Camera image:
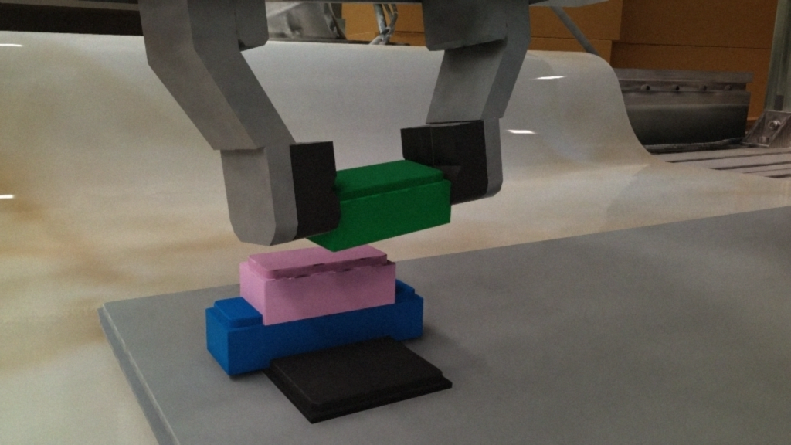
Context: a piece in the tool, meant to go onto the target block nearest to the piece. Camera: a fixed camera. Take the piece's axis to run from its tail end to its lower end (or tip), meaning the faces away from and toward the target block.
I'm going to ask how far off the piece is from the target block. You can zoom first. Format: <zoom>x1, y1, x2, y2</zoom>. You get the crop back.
<zoom>140, 5, 580, 445</zoom>
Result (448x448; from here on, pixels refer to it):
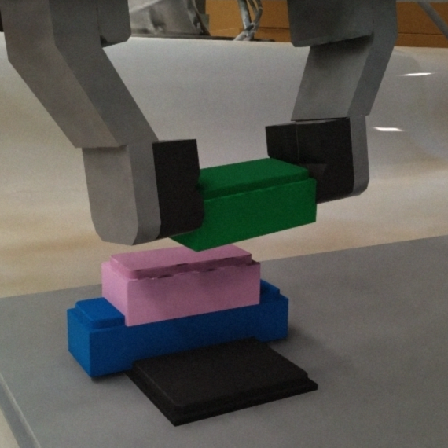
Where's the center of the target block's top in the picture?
(181, 254)
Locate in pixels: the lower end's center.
(236, 225)
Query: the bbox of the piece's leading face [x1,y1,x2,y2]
[151, 203, 316, 252]
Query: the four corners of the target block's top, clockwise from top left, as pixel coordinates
(106, 254), (225, 240), (255, 254), (129, 271)
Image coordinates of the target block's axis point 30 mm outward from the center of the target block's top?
(181, 119)
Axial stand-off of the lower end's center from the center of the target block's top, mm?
8.6 mm
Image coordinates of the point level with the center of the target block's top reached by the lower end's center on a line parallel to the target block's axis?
(235, 264)
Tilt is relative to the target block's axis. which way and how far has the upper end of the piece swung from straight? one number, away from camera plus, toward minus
-6°
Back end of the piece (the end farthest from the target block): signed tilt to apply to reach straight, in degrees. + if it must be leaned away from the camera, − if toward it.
6°
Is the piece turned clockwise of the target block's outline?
No.
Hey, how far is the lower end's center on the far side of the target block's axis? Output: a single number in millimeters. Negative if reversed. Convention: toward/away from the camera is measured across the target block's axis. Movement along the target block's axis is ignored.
-7.5
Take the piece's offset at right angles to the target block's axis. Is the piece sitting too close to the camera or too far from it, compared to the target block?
Too close
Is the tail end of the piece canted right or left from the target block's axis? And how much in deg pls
0°
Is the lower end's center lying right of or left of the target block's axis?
Right
